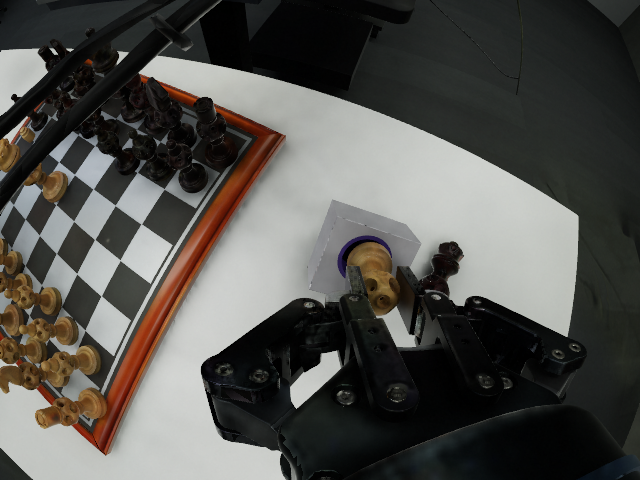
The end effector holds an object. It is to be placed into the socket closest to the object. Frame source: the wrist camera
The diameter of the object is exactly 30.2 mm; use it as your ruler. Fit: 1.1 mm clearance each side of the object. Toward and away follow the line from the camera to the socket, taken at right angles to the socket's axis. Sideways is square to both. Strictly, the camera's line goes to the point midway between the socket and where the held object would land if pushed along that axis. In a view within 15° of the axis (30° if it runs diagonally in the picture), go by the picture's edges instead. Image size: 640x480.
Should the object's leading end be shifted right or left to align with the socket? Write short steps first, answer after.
Leading end at x=369, y=262, socket at x=365, y=260
Gap along the axis ≈ 4.2 mm
Pushed straight in, it lands at x=367, y=259
Its miss has a component of 3.0 px right
Scale that way ≈ 1.45 px/mm
Offset = 3.0 / 1.45 = 2.1 mm
Final answer: Left

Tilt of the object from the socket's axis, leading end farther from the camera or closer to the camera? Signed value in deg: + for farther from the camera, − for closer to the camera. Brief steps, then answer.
If it were straight, the object would be seen about 31° from end-on
It's seen about 24° from end-on
Its back end leans 31 - 24 = 7° closer to the camera, so its leading end points farther from the camera
Final answer: +7

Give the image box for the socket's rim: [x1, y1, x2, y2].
[341, 239, 387, 281]

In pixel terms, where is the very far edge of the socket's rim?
x=371, y=279

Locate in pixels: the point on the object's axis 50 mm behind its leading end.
x=381, y=298

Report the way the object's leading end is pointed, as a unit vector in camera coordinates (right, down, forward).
[0.01, -0.31, 0.95]

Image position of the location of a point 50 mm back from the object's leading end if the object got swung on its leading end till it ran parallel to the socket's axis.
x=385, y=307

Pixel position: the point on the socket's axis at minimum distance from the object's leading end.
x=366, y=263
